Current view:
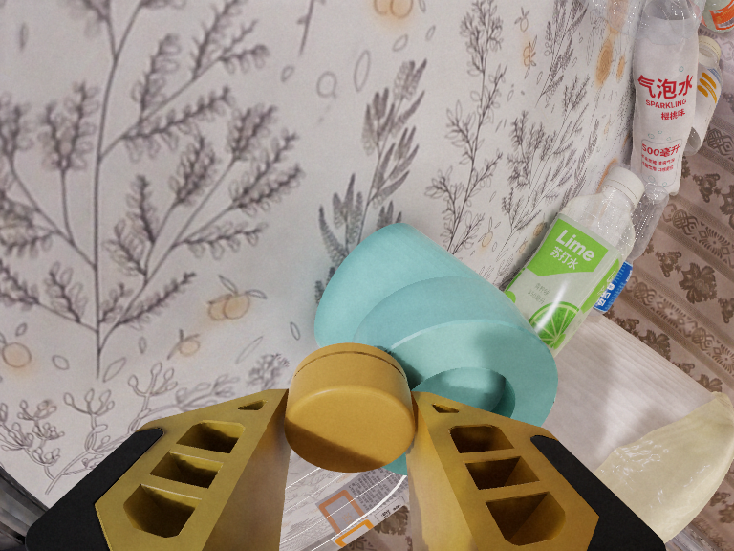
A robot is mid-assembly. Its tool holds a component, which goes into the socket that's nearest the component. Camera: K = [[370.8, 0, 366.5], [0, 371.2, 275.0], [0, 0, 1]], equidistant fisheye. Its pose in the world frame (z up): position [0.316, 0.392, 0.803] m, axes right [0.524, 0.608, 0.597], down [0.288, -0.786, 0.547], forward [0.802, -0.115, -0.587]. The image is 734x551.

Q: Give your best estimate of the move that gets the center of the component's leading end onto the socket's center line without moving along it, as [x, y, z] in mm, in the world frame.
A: [24.5, 8.1, 21.7]
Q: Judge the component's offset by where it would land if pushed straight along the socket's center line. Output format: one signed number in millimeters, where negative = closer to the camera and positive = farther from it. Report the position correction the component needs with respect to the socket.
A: 19.0
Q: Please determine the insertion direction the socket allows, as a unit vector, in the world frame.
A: [0.61, 0.19, -0.77]
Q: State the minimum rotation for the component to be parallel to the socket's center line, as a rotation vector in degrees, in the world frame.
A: [0, -1, 0]
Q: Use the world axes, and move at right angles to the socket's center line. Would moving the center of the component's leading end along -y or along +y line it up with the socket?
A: +y
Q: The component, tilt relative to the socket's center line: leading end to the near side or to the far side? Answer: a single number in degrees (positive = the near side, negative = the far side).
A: 1
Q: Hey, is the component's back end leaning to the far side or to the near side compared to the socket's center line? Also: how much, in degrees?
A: 1° to the far side
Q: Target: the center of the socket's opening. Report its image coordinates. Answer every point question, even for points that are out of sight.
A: (457,415)
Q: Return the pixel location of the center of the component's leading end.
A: (349,389)
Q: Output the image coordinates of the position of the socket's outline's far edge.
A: (458,452)
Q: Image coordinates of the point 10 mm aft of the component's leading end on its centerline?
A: (349,417)
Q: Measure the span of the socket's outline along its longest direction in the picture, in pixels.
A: 122
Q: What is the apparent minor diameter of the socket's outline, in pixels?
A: 82
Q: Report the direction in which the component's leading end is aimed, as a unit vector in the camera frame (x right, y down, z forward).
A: [-0.04, -0.40, 0.92]
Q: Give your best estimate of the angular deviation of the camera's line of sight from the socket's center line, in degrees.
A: 47
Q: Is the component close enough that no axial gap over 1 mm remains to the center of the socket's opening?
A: No
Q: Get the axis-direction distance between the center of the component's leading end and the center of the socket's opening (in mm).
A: 3.1
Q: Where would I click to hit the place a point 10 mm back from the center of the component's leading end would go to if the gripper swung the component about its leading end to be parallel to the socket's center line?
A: (348,417)
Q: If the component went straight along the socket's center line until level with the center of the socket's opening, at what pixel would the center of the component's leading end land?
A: (349,382)
